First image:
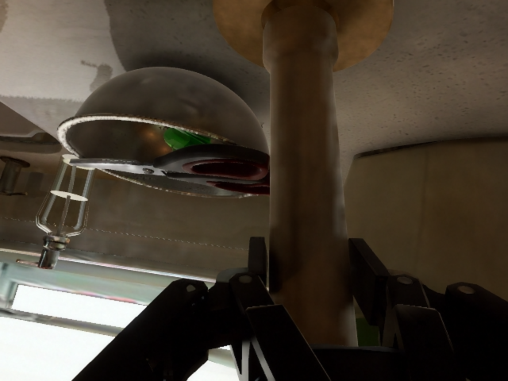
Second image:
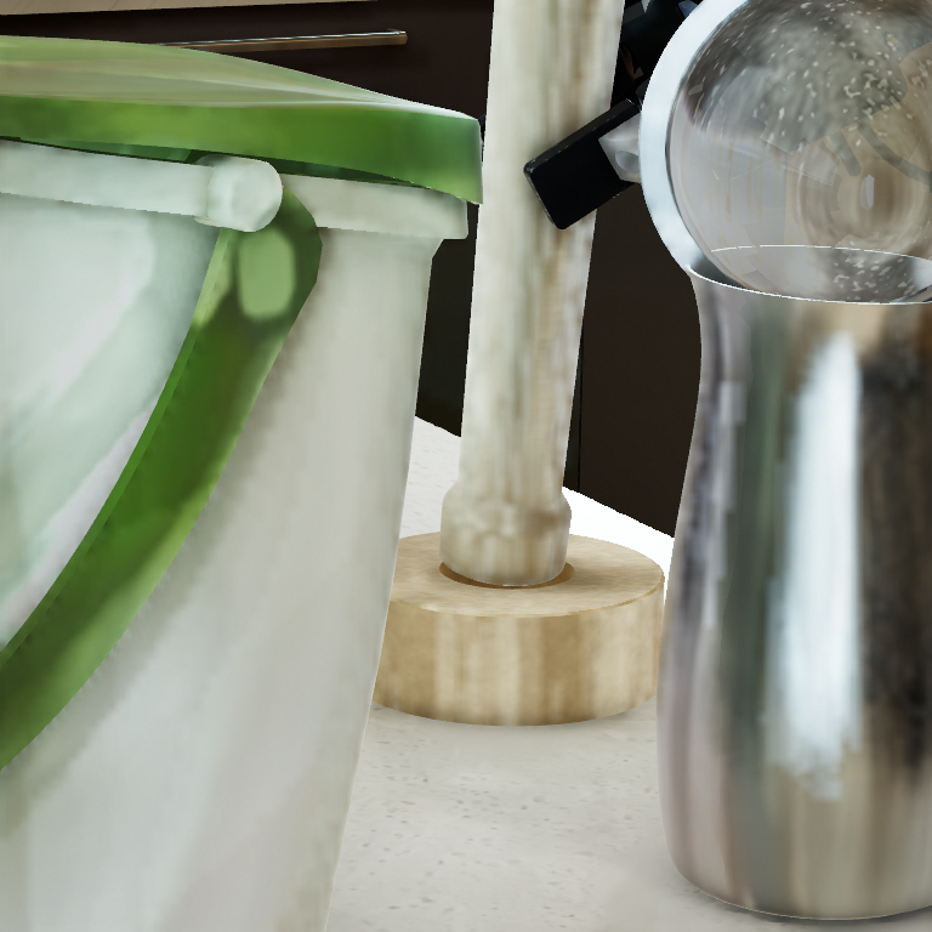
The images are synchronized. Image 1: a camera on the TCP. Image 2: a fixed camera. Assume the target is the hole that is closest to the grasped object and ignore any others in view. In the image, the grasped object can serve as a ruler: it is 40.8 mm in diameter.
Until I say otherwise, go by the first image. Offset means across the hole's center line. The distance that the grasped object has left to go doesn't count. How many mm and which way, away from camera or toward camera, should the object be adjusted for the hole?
2.1 mm toward the camera.
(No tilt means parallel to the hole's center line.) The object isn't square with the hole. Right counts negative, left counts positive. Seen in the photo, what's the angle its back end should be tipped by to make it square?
8.3°
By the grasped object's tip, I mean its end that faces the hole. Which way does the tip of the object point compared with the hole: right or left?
Left
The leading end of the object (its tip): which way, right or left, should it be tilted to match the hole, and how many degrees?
Right, 8.3°
